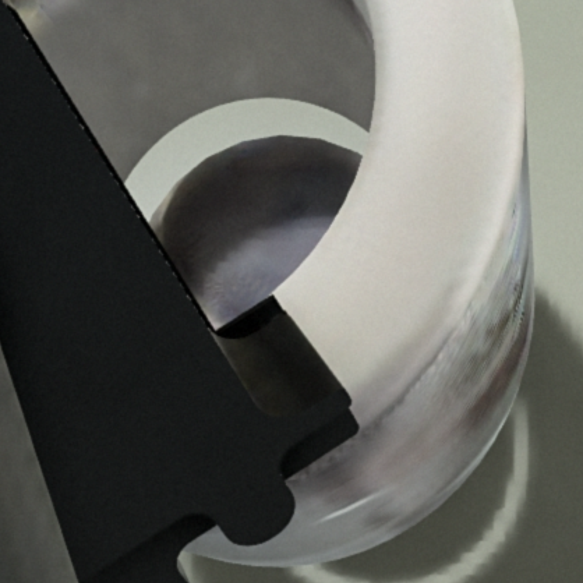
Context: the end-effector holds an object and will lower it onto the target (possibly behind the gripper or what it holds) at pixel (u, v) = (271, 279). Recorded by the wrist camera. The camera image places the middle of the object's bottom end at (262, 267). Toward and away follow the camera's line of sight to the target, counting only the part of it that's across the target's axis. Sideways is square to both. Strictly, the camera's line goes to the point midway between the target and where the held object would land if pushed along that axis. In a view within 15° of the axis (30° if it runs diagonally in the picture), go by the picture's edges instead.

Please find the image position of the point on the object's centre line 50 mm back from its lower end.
(210, 190)

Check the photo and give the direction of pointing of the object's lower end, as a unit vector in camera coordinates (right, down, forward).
[0.25, 0.38, 0.89]

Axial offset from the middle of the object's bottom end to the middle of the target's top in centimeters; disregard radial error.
0.34 cm

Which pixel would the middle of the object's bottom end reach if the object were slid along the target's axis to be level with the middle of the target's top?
(265, 272)

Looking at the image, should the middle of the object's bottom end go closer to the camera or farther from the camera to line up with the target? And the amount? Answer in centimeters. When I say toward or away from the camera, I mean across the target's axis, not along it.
Closer, 0.21 cm

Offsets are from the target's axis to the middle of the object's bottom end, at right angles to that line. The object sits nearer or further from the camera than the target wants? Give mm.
Further, 2.1 mm.

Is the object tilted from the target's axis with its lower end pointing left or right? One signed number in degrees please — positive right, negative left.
1

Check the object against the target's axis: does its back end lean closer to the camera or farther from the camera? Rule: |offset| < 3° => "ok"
ok

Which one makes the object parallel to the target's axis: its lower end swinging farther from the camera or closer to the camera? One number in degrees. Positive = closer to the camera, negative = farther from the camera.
1

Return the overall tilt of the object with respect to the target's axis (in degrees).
1°
